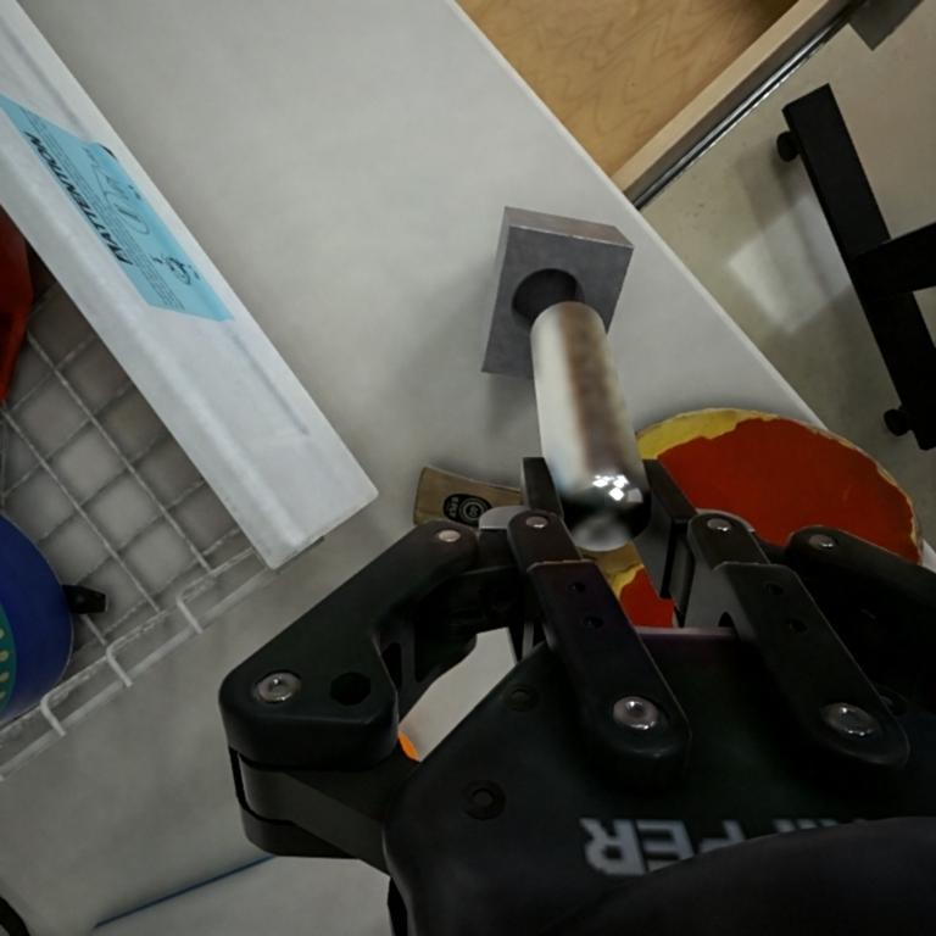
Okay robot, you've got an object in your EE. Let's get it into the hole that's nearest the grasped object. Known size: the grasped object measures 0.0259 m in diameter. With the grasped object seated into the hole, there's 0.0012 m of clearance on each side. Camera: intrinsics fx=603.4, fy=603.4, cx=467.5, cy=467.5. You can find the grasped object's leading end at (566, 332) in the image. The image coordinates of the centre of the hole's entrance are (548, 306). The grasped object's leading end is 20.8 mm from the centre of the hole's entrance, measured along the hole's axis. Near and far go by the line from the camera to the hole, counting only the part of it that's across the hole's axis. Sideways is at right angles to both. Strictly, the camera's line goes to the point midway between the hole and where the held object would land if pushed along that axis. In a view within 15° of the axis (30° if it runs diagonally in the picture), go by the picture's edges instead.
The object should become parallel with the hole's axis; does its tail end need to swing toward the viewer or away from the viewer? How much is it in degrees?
Toward, 9.2°

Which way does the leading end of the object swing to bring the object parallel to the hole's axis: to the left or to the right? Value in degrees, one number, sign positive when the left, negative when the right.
4.9

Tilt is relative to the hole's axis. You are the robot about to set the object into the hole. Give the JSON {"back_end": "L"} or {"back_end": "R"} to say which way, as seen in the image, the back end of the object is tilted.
{"back_end": "L"}

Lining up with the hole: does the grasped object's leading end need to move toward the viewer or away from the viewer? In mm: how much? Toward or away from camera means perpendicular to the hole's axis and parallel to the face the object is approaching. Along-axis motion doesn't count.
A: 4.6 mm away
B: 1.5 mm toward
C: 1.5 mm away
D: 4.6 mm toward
D

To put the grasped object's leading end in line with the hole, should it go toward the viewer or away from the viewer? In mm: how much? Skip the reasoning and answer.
Toward, 4.6 mm

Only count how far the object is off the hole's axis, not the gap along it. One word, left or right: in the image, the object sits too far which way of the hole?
right

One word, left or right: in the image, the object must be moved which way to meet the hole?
left

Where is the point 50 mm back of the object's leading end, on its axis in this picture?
(583, 420)

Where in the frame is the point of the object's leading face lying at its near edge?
(555, 302)

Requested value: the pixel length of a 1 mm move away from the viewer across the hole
2.5

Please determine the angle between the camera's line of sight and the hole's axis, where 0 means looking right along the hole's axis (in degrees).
19.1°

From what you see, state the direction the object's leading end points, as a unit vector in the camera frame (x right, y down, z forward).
[0.02, -0.68, 0.73]

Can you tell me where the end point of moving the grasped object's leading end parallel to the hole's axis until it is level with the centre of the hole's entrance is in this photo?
(559, 313)
